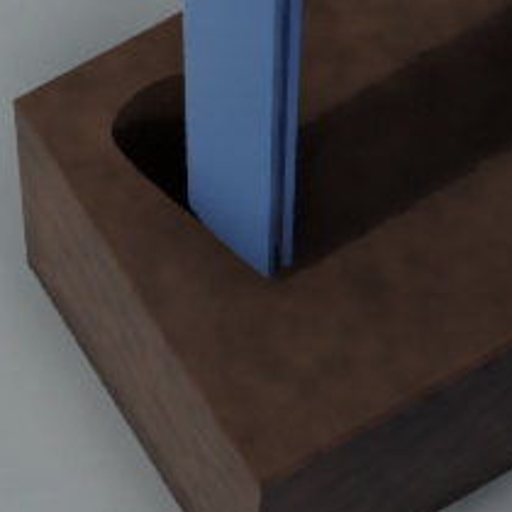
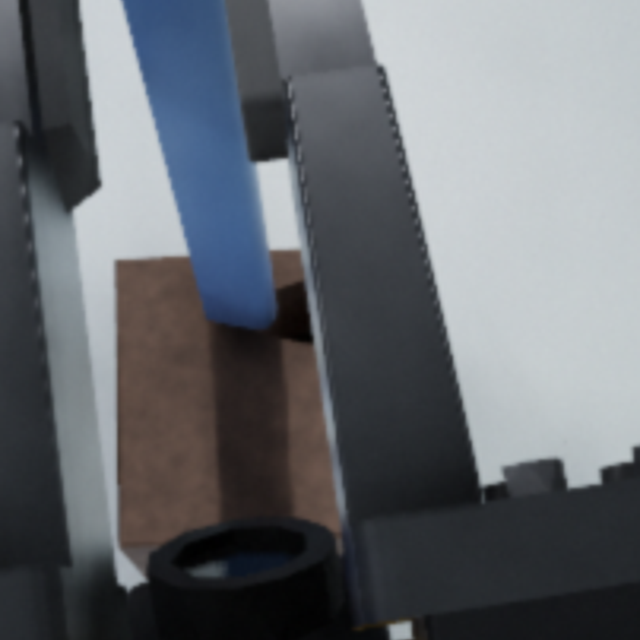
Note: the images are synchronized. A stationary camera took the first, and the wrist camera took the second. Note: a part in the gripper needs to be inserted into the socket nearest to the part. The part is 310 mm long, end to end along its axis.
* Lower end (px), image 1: [244, 219]
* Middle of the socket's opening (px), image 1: [198, 155]
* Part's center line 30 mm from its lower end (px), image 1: [246, 82]
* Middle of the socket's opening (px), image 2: [292, 312]
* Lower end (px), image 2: [241, 309]
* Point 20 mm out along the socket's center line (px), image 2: [286, 276]
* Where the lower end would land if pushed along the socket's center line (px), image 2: [242, 314]
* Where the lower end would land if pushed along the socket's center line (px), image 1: [244, 229]
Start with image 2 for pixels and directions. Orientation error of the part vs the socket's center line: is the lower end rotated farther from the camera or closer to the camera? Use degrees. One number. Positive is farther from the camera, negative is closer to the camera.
0
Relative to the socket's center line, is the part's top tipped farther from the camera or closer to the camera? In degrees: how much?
0°
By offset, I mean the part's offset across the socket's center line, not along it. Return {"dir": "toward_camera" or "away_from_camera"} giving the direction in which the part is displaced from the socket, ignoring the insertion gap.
{"dir": "away_from_camera"}
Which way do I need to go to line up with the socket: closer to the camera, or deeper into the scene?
Closer to the camera.
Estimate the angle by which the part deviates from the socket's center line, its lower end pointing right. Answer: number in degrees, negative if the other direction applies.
-1
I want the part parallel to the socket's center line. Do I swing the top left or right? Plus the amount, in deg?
Left, 1°
